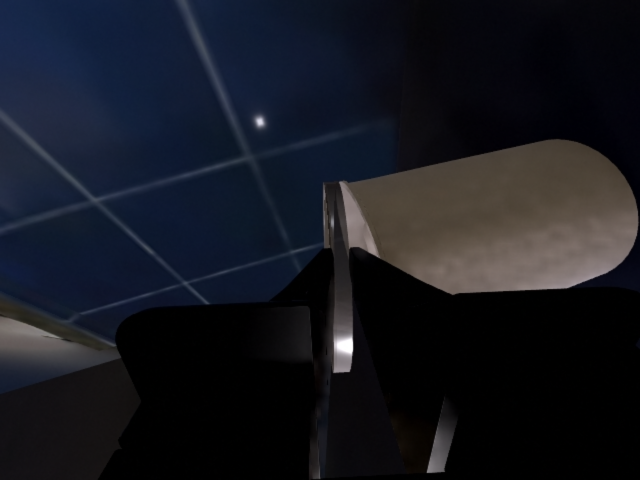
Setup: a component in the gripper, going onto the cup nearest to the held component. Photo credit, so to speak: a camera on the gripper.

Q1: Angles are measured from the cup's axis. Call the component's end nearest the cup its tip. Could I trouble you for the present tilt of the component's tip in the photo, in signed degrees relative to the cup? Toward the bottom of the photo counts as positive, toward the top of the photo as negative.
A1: +14°
